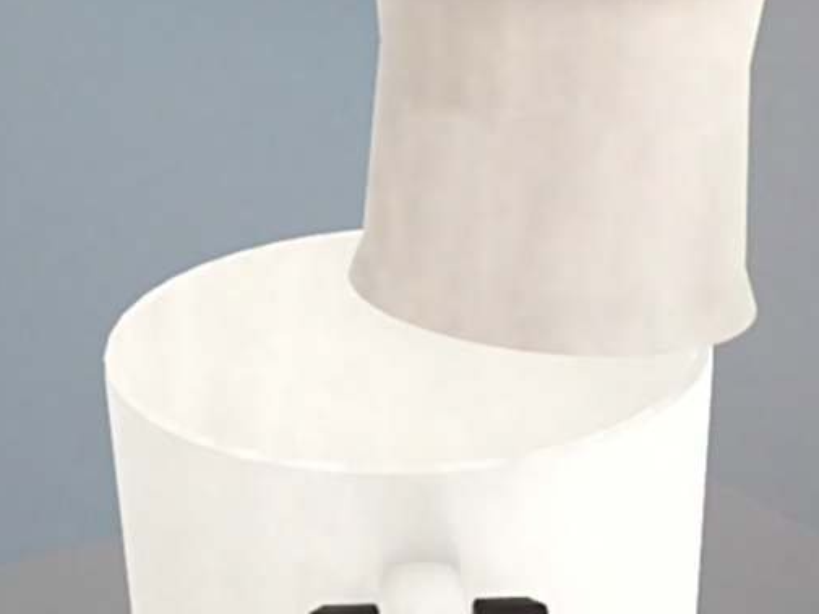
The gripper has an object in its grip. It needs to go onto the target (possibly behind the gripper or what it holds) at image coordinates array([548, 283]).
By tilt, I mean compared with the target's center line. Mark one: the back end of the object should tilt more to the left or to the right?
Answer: left
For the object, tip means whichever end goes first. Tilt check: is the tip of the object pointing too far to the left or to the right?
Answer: left
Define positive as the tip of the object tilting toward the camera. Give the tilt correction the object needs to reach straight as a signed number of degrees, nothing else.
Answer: -4
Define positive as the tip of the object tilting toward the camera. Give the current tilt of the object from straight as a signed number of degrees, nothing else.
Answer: 4
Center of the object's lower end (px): [408, 324]
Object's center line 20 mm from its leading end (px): [411, 452]
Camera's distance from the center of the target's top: 22.7 cm
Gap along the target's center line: 7.4 mm
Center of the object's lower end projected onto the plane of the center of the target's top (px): [411, 276]
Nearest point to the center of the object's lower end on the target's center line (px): [545, 331]
